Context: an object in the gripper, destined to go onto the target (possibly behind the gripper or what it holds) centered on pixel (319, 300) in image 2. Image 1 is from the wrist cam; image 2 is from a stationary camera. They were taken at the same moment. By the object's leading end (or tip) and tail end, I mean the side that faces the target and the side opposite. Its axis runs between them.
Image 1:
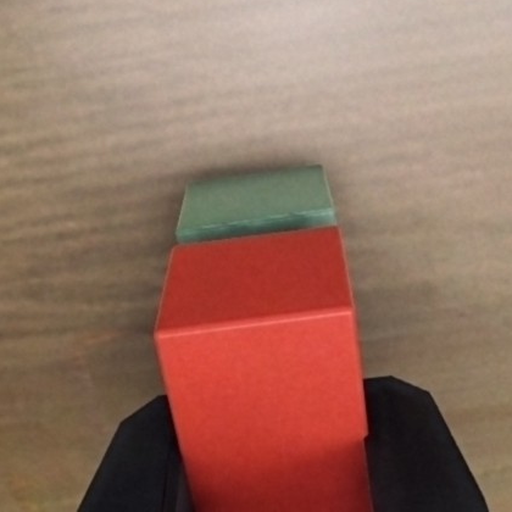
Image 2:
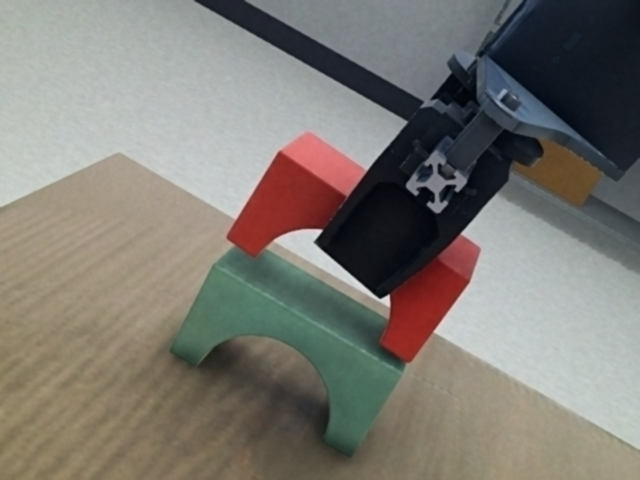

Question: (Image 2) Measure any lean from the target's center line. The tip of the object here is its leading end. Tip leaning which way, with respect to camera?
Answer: Away from the camera.

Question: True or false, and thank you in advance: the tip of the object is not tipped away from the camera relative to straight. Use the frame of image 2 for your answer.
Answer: False

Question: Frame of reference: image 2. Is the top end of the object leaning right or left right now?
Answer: Right
